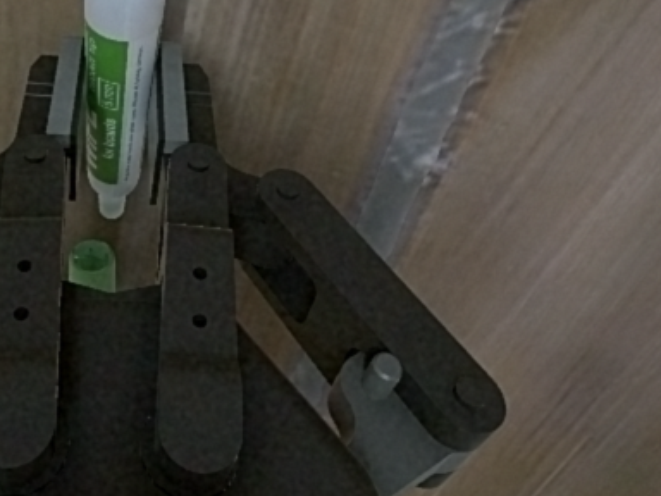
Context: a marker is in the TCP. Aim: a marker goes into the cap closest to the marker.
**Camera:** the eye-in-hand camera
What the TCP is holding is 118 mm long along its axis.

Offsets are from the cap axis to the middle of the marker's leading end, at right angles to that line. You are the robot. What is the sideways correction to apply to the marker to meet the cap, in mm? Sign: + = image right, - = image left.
-5.3 mm
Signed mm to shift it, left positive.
5.3 mm
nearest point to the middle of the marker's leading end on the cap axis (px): (92, 227)
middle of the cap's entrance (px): (92, 256)
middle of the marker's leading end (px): (108, 218)
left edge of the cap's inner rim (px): (72, 256)
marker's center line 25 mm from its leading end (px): (110, 180)
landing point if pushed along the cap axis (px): (107, 246)
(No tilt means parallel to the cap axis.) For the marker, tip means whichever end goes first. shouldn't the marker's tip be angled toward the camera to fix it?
yes
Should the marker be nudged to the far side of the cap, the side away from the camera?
No
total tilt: 18°
